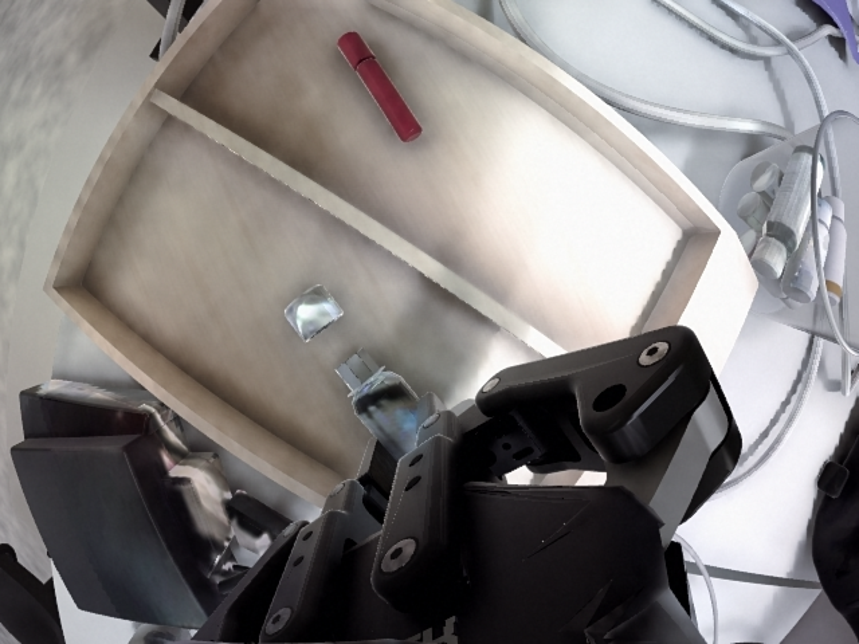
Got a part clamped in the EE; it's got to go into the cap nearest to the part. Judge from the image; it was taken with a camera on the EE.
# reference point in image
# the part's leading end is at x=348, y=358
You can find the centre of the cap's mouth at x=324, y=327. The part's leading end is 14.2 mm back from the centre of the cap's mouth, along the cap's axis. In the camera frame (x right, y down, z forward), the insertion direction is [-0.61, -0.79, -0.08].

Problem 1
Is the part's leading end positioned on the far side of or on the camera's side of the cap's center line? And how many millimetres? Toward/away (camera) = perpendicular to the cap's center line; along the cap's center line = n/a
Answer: Can't tell exactly from this view: somewhere between 6 mm to the camera's side and 23 mm to the far side. A closer look or another angle would help.

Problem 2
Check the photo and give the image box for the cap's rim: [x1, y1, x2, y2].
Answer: [308, 314, 340, 340]

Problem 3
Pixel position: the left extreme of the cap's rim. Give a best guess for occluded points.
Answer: x=308, y=340

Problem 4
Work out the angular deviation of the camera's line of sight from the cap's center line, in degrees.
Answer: 86°

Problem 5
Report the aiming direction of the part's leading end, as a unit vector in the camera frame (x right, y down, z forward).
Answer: [-0.62, -0.78, -0.06]

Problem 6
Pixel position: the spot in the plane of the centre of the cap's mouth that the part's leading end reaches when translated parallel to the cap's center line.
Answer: x=324, y=327
